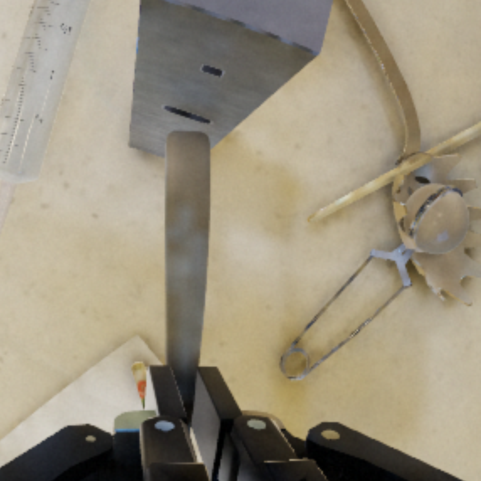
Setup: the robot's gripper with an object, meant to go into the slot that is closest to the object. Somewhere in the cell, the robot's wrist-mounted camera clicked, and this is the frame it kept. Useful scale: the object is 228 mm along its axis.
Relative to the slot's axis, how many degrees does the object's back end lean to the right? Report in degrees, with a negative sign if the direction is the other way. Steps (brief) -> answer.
Leading end at (188, 131)
50 mm back along its center line: (185, 283)
If it were straight, that would be at (142, 275)
The difference has a component of 43.0 px to the right
At about 3.1 px/mm, that's 43.0 / 3.1 = 13.9 mm
Its back end leans asin(13.9 / 50) = 16° that way, so its leading end points to the left
Answer: 16
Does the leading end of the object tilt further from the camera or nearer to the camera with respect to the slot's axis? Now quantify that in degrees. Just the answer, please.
further, 5 degrees
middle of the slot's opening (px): (187, 114)
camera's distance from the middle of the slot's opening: 18.5 cm
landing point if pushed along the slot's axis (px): (194, 110)
